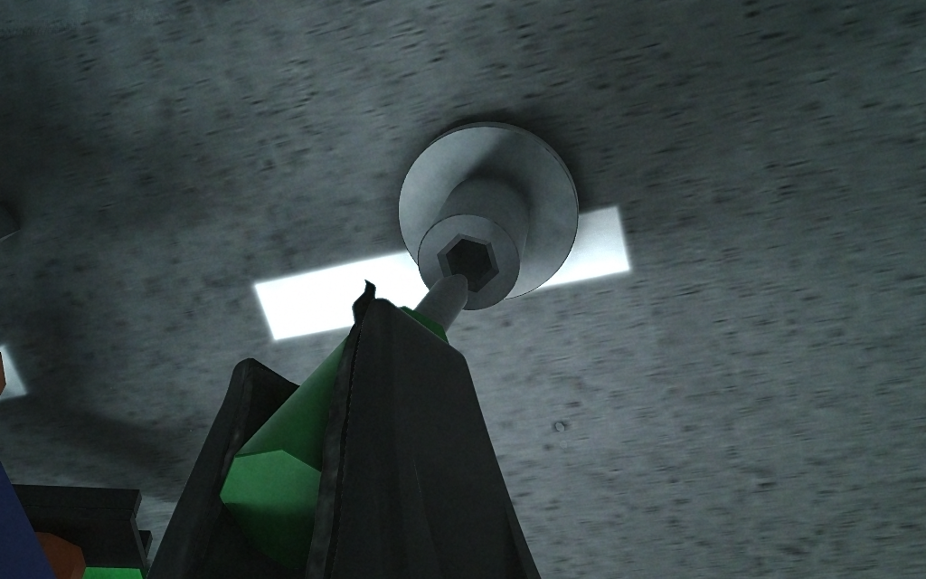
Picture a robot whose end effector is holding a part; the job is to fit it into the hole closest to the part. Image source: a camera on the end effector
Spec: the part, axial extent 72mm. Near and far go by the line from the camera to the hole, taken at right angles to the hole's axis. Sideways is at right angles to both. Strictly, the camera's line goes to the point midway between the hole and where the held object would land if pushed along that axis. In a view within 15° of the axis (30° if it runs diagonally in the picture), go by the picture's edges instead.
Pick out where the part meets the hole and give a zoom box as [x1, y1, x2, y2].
[370, 220, 540, 390]
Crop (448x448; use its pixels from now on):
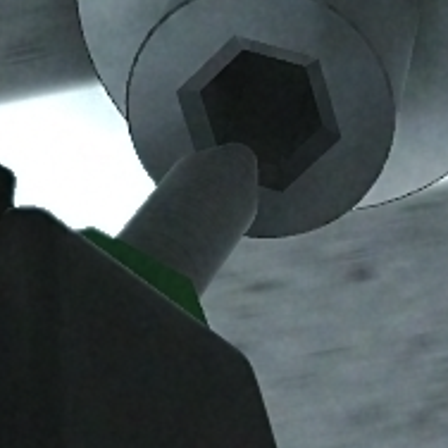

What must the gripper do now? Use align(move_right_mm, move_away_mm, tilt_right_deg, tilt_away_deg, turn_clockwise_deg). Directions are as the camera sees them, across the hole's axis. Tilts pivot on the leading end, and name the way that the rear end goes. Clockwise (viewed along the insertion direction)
align(0.2, 0.9, 7, -3, 0)

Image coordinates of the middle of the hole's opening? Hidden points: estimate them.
[259, 115]

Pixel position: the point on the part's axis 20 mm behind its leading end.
[154, 271]

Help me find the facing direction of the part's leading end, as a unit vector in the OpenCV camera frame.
[0.27, -0.37, 0.89]
